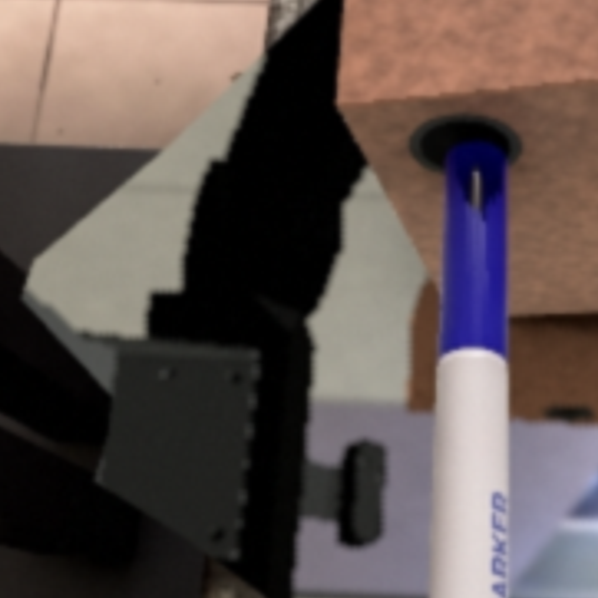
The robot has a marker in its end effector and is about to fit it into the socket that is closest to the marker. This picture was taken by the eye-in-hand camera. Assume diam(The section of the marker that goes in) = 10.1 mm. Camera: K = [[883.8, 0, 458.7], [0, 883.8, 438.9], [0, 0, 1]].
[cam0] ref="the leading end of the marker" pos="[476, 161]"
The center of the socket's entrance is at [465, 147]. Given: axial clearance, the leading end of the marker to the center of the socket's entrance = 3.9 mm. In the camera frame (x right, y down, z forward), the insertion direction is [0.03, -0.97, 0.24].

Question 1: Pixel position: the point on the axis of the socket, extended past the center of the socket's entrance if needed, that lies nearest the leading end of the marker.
[464, 168]
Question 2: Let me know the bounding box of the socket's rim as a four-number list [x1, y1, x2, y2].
[419, 120, 511, 172]
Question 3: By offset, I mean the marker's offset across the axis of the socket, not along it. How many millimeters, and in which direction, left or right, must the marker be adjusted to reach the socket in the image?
2 mm, left
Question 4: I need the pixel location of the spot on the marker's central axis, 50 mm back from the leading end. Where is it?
[471, 437]
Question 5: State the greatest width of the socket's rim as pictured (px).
92 px
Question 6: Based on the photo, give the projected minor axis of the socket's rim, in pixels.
52 px
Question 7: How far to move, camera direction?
2 mm away from the camera.
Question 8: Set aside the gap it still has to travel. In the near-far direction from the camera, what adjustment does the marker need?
Move it farther from the camera.
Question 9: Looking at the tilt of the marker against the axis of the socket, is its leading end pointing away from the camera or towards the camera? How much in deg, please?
Away, 10.6°
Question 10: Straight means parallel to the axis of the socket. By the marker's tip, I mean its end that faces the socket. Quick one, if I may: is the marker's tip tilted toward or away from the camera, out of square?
Away
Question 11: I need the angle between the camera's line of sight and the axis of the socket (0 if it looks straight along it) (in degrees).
57.7°
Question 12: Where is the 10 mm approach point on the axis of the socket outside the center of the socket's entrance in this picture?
[463, 201]
